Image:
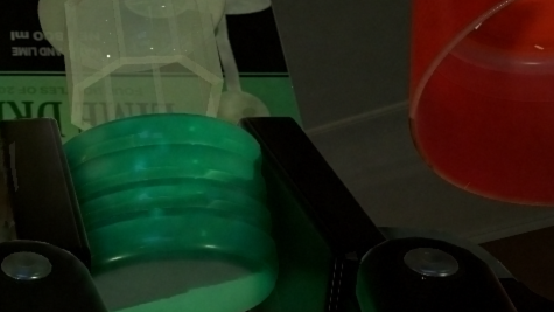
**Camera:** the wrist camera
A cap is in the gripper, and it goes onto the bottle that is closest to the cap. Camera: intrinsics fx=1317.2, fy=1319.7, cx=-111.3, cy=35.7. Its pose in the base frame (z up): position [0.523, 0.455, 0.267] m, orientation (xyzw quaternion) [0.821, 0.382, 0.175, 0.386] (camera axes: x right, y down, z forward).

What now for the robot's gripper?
Swing the cap's rear end 8.1° nearer to the camera, pivoting on its leading end. Move the cap 3 mm further from the camera. Then guide it straight on.
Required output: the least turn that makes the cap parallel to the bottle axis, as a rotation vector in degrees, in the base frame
[-5, -6, 0]
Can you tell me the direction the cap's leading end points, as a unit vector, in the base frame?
[-0.11, 0.09, -0.99]
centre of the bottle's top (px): [145, 102]
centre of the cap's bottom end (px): [154, 158]
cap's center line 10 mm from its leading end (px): [162, 234]
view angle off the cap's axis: 64.3°
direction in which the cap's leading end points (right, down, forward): [0.01, -0.85, 0.52]
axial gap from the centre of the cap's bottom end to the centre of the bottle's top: 11 mm
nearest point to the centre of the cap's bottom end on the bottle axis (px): [155, 171]
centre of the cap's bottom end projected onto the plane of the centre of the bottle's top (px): [143, 89]
